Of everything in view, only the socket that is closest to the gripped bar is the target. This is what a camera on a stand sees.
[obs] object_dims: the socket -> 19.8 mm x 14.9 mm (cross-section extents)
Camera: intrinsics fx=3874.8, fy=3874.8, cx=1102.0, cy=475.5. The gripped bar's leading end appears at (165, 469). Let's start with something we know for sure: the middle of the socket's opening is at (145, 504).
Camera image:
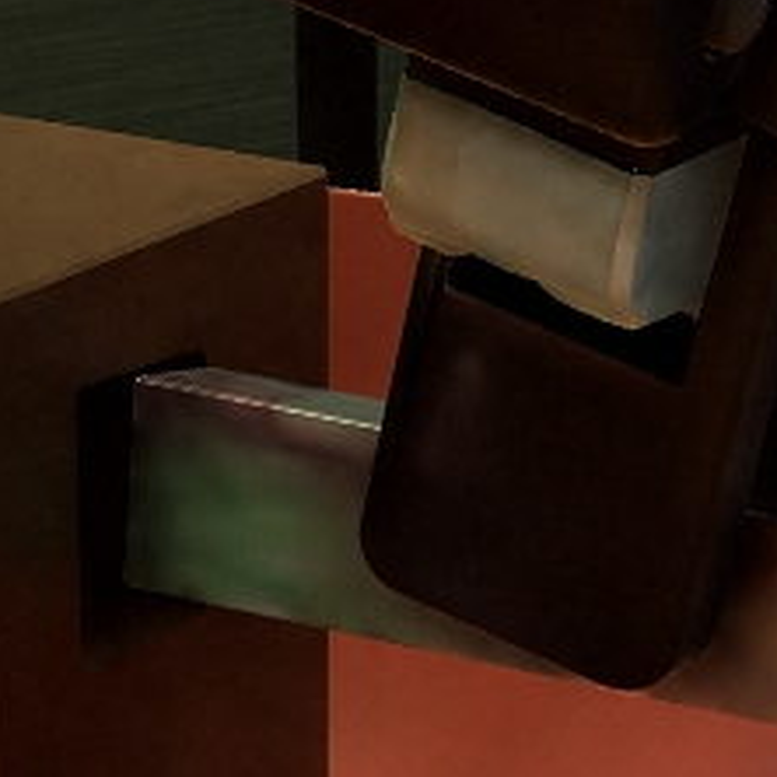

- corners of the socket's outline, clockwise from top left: (75, 391), (206, 334), (209, 610), (82, 680)
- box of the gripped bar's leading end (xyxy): [117, 355, 212, 587]
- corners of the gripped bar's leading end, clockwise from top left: (130, 375), (212, 355), (198, 560), (117, 587)
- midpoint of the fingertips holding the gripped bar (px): (596, 569)
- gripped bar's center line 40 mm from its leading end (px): (716, 589)
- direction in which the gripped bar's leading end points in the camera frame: [-0.93, -0.19, 0.32]
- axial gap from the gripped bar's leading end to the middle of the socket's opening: 1.9 mm
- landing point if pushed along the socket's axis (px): (140, 464)
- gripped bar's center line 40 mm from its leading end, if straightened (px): (720, 577)
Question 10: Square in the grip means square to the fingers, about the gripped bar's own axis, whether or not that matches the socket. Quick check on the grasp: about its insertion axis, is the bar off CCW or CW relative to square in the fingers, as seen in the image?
CW
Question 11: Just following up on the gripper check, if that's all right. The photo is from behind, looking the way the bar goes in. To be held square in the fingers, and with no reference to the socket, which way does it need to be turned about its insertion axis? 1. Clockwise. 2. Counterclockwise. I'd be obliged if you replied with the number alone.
2
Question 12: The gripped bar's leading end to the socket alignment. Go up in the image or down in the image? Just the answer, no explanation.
down
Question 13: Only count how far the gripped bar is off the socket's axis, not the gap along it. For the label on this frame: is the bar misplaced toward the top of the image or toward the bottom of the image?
Top
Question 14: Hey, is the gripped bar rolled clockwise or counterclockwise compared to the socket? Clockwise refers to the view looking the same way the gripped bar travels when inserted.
clockwise
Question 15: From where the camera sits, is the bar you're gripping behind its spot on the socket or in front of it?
In front
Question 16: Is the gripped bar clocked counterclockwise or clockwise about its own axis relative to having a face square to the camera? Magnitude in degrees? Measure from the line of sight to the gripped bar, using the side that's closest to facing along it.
counterclockwise, 16°
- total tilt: 1°
